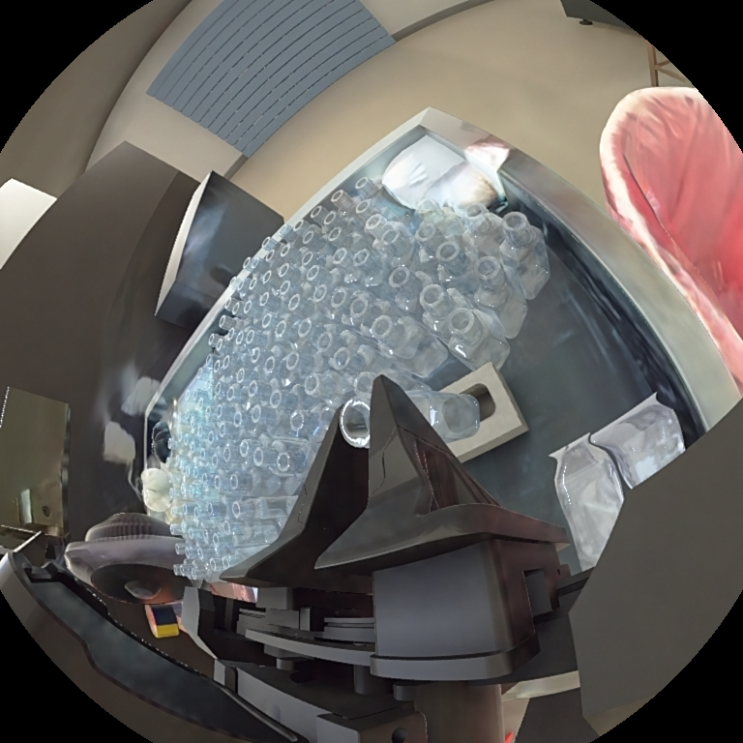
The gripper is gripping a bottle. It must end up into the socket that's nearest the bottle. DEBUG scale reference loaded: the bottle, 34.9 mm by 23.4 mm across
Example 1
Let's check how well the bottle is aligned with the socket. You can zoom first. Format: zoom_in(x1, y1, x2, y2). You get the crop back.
zoom_in(310, 280, 550, 520)
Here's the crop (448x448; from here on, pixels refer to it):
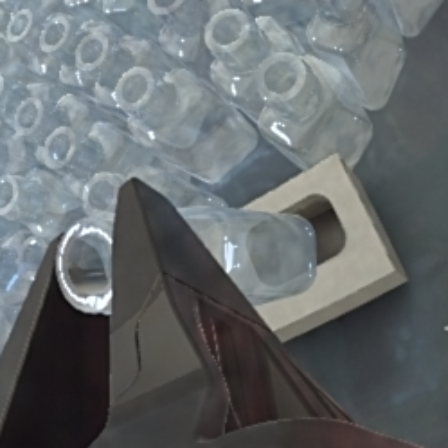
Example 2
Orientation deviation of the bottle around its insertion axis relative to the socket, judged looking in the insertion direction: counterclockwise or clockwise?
clockwise
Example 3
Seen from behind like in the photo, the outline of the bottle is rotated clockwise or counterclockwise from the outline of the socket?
clockwise
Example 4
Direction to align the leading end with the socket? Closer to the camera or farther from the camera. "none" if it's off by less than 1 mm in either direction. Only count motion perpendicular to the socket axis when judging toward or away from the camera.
Farther
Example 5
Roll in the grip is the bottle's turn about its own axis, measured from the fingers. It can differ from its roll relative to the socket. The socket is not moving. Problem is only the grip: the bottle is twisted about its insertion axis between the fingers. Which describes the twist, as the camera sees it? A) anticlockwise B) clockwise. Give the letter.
B
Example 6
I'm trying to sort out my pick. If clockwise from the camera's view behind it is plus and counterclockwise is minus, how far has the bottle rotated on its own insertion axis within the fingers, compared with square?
29°
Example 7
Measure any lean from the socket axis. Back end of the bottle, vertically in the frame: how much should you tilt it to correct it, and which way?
9°, up
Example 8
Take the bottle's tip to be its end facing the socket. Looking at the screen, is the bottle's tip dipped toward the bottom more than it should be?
No
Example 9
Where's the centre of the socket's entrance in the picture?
(294, 240)
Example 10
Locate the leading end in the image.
(265, 255)
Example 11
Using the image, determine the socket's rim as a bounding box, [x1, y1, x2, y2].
[245, 194, 346, 286]
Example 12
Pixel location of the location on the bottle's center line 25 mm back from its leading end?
(228, 258)
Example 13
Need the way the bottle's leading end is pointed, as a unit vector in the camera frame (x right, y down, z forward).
[0.63, 0.10, 0.77]
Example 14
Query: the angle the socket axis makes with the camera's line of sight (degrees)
19
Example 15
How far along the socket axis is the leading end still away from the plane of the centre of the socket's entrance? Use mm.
30.3 mm
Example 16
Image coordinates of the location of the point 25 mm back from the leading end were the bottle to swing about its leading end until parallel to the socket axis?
(233, 245)
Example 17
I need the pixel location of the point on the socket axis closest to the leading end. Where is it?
(266, 227)
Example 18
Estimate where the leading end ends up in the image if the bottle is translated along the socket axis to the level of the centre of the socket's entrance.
(293, 265)
